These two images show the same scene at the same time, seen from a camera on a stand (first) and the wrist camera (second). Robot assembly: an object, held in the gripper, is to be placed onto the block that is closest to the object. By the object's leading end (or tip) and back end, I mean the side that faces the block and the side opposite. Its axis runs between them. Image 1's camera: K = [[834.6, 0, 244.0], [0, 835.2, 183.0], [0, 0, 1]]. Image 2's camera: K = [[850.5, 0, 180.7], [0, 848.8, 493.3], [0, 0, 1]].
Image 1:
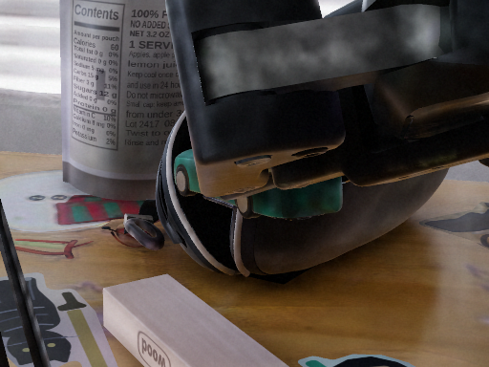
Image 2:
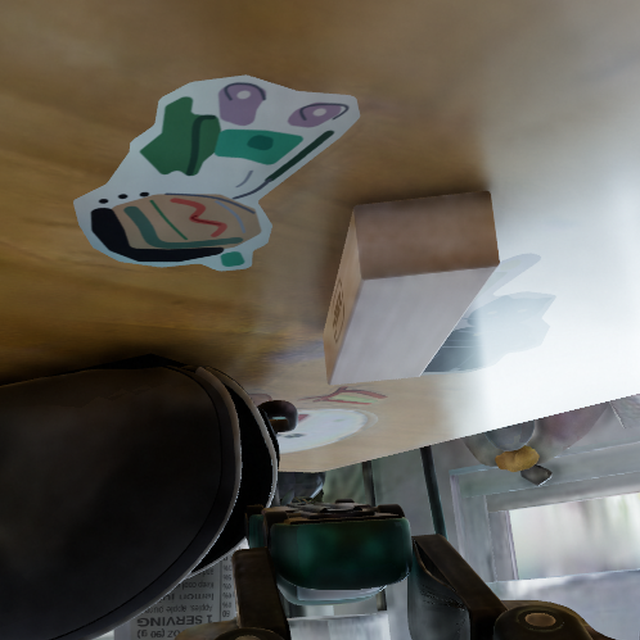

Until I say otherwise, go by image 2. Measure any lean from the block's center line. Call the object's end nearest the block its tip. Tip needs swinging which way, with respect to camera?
Away from the camera.

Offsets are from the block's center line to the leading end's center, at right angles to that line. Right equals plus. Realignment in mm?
21 mm

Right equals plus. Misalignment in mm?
-21 mm

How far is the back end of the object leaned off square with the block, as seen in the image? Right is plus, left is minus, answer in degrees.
-2°

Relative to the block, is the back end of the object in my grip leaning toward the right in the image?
No

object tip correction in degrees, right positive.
-2
